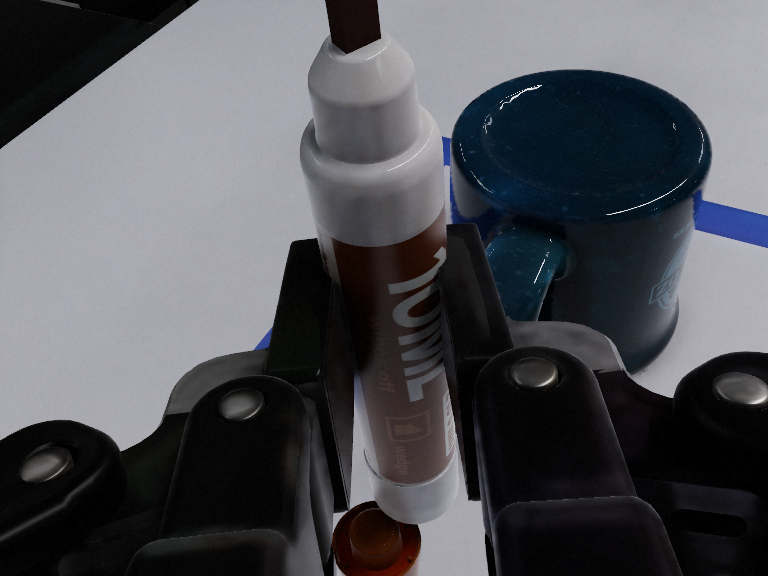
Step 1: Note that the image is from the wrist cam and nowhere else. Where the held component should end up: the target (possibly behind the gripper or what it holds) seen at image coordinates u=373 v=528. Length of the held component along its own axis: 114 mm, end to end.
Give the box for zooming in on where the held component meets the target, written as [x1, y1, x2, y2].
[310, 346, 540, 576]
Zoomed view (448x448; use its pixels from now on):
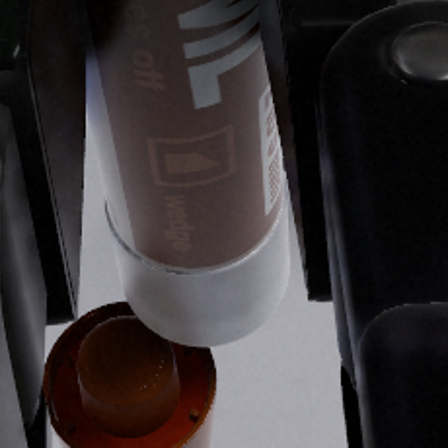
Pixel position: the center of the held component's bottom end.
x=204, y=267
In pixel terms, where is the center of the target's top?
x=124, y=355
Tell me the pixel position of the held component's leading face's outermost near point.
x=217, y=347
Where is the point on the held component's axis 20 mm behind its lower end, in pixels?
x=192, y=173
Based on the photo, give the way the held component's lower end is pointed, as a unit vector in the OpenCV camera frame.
[0.09, 0.64, 0.76]
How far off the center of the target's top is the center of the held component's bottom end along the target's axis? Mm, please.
4 mm
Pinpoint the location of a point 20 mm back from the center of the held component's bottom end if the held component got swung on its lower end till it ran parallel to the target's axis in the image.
x=194, y=161
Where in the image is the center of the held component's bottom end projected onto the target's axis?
x=121, y=337
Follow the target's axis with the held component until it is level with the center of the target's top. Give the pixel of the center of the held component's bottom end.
x=206, y=286
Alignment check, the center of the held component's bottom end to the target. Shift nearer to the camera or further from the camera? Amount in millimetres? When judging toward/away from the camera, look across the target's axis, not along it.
7 mm nearer
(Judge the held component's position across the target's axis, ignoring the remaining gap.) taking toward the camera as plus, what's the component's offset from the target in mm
-7 mm
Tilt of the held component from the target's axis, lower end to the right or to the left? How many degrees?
1° right
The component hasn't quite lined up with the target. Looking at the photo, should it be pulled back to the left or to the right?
It should be pulled back to the left.
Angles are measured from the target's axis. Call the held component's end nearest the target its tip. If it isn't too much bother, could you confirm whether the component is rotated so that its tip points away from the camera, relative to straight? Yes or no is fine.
Yes
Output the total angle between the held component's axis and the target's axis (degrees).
4
